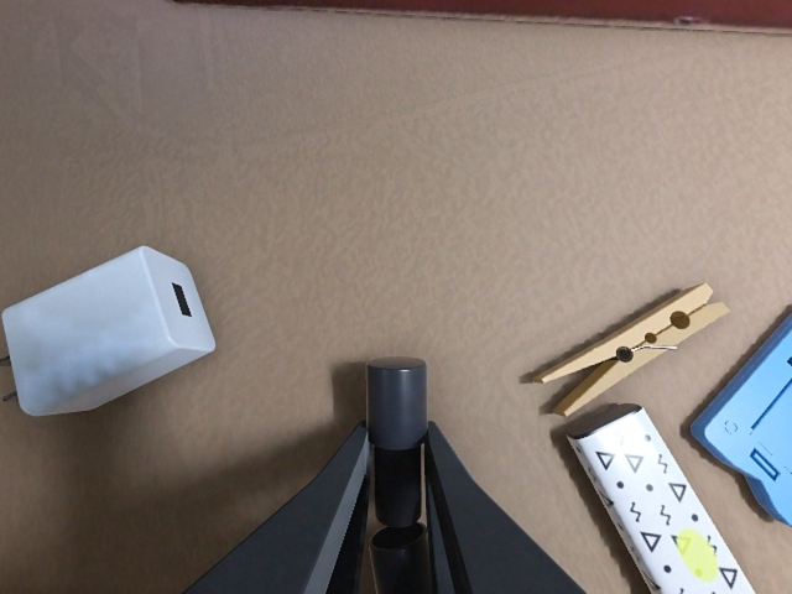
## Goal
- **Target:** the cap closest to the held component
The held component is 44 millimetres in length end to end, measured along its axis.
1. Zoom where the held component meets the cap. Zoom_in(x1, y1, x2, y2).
zoom_in(250, 294, 550, 594)
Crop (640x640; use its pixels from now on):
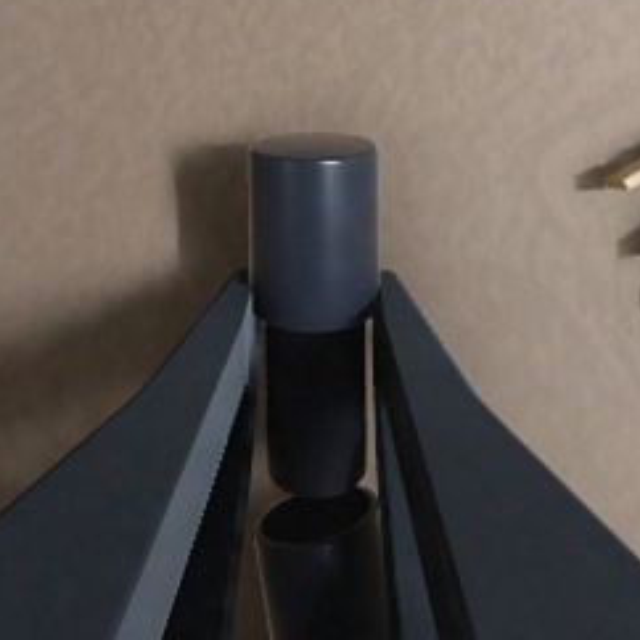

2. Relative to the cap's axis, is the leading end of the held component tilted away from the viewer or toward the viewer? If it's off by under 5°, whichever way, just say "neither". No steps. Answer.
away

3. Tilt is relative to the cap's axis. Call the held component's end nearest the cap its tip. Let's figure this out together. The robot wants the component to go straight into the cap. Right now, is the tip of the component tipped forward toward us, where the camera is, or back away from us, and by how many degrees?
Back away from us, 15 degrees.

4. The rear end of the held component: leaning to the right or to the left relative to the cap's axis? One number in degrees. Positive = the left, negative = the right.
-9

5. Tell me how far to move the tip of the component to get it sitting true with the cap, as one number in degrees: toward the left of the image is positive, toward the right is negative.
-9°

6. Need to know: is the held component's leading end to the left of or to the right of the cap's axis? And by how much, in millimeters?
1 mm right

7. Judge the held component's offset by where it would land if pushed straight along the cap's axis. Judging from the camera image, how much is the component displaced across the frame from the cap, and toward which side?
1 mm toward the right

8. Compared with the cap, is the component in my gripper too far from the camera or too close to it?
It's too close to the camera.

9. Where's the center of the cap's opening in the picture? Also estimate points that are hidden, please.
(316, 512)

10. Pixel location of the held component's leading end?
(316, 463)

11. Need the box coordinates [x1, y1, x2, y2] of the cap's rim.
[260, 486, 371, 543]

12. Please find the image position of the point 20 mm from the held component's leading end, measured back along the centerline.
(315, 317)

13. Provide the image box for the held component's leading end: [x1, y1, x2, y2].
[267, 432, 367, 498]

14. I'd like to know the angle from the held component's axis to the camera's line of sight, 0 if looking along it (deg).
56

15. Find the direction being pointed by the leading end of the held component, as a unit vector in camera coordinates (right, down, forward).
[0.01, 1.00, 0.02]

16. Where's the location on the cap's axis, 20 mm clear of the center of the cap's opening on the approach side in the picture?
(288, 358)

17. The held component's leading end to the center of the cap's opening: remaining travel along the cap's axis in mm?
7 mm

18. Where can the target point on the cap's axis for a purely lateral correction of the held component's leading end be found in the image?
(306, 457)

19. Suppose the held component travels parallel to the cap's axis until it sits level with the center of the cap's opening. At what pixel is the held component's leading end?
(327, 520)
